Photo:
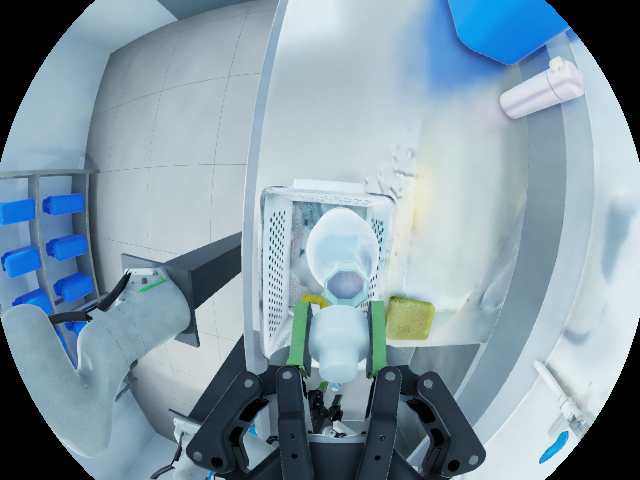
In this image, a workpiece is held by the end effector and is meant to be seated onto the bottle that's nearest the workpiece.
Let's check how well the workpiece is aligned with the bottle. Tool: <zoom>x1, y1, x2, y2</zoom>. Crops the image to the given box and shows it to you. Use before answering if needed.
<zoom>250, 240, 410, 400</zoom>
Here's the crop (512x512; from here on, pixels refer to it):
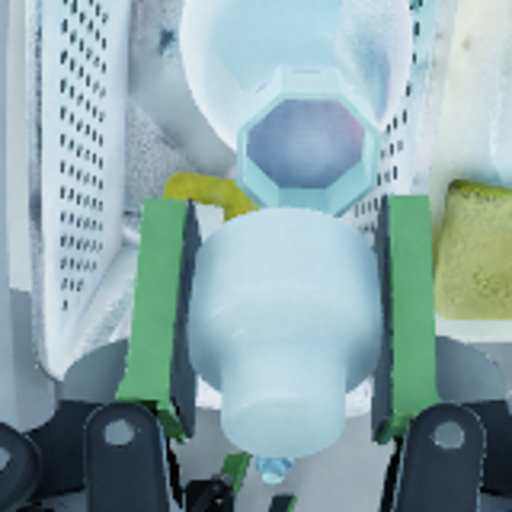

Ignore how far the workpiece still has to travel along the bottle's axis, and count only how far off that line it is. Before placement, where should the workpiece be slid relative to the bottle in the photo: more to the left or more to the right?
It should be slid more to the right.

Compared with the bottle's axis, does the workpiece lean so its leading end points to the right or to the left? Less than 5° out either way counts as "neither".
neither

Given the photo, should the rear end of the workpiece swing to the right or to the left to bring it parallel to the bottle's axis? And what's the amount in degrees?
1° right

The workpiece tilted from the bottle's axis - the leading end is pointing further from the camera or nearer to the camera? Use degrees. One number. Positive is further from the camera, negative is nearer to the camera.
-11

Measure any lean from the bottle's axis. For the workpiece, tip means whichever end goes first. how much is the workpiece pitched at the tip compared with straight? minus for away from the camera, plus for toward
+11°

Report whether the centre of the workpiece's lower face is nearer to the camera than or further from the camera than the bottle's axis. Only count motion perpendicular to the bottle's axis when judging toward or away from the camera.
further

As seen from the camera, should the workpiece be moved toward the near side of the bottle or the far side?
near
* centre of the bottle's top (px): [308, 161]
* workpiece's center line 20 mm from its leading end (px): [284, 354]
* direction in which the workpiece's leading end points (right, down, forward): [0.07, -0.38, 0.92]
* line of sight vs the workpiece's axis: 44°
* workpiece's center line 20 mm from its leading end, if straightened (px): [285, 337]
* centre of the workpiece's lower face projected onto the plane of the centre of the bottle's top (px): [285, 247]
